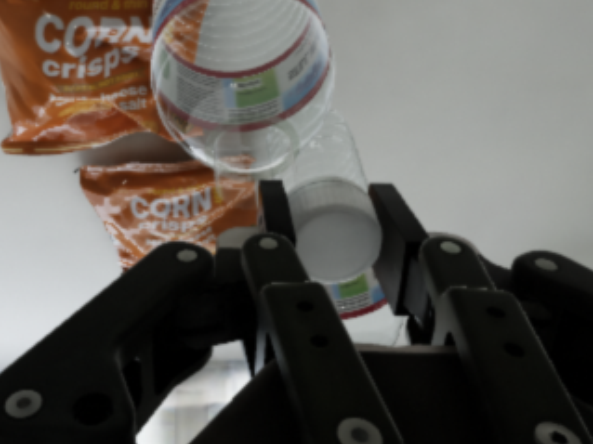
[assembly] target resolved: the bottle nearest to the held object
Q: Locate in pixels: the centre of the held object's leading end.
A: (325, 216)
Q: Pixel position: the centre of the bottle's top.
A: (252, 151)
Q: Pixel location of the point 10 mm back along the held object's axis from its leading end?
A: (330, 237)
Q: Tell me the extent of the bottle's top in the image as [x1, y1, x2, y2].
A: [205, 116, 300, 182]
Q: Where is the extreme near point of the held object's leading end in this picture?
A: (319, 176)
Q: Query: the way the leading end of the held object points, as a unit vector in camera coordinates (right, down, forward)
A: [0.02, -0.50, 0.87]
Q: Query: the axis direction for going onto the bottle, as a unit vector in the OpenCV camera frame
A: [-0.06, -0.74, 0.67]
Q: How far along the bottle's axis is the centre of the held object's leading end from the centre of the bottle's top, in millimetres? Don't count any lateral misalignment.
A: 21.6 mm
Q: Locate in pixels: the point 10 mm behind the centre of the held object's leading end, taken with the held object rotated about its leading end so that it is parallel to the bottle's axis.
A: (331, 245)
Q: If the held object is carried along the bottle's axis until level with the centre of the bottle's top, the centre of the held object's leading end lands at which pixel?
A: (312, 163)
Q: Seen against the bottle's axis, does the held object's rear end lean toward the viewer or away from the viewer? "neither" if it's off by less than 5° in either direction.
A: toward
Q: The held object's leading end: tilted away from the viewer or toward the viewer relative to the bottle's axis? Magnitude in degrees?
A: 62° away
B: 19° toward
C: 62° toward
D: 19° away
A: D
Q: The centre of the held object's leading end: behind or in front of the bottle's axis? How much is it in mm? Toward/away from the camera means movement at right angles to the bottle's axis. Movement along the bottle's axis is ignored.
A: 10.7 mm behind
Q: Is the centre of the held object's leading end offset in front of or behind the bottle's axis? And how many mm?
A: 10.7 mm behind
